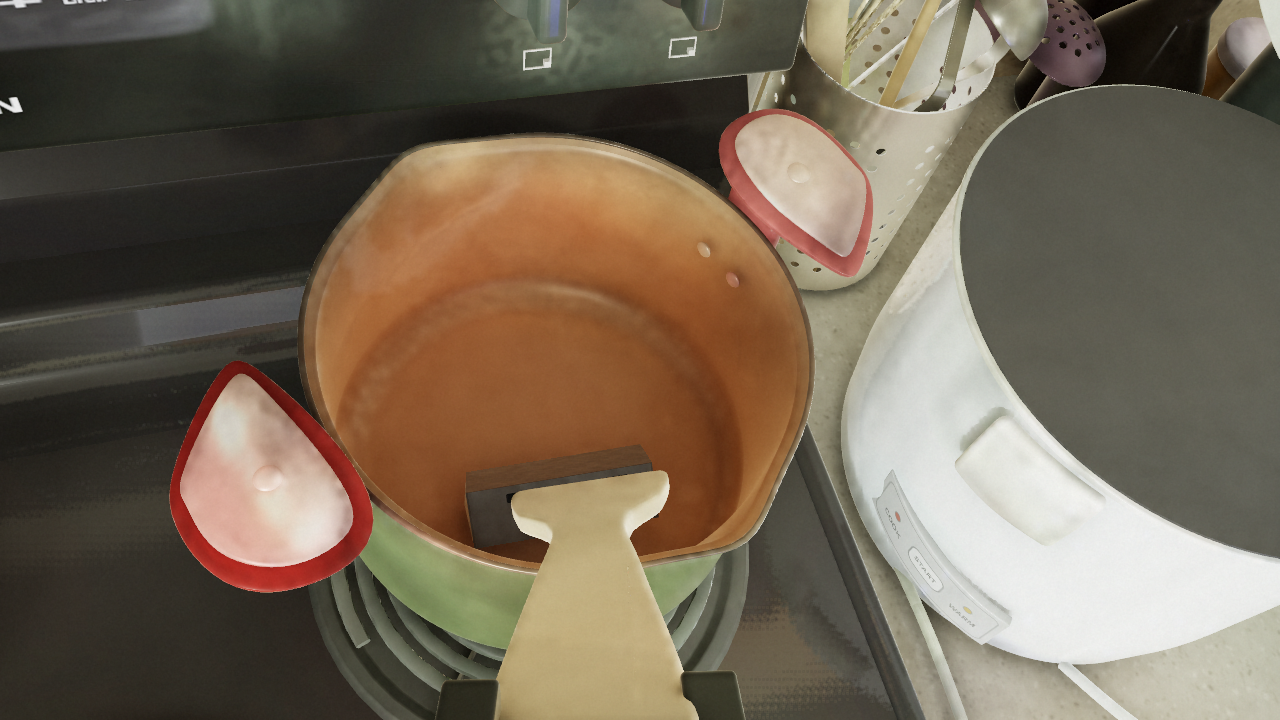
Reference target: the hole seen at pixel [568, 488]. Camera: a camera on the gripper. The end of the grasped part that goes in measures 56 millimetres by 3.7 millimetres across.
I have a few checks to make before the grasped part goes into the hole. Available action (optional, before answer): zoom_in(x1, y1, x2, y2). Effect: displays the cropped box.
zoom_in(360, 230, 850, 720)
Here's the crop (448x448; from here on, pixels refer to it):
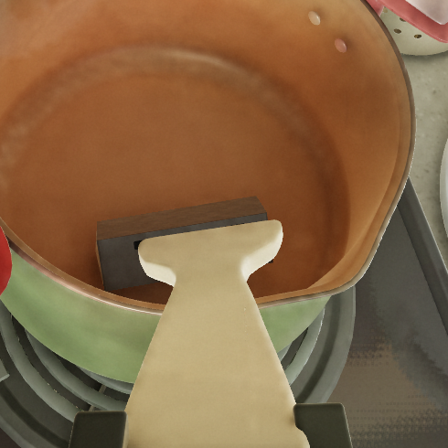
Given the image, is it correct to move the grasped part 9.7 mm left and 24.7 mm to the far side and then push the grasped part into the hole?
Not yet. Tilt the grasped part's rear end 3° right and 10° to the far side, pivoting on its leading end. Then make that move, and slide it straight in.
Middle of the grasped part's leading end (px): (211, 231)
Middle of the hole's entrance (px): (190, 236)
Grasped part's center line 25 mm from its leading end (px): (210, 238)
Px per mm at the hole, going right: 2.0
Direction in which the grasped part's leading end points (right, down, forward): [-0.04, -0.01, 1.00]
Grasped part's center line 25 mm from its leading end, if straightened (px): (218, 248)
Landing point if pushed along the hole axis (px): (192, 184)
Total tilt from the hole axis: 11°
